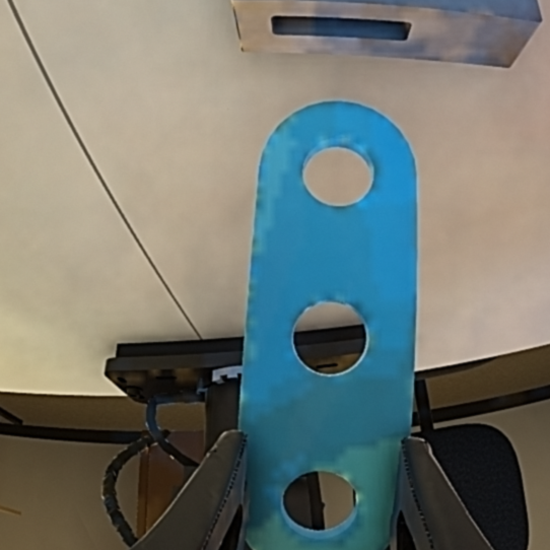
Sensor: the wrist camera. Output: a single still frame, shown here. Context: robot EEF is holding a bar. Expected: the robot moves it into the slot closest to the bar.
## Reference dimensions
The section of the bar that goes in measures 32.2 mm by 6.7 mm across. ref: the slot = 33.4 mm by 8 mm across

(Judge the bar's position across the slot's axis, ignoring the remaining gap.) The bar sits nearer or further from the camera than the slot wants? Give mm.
Further, 5.0 mm.
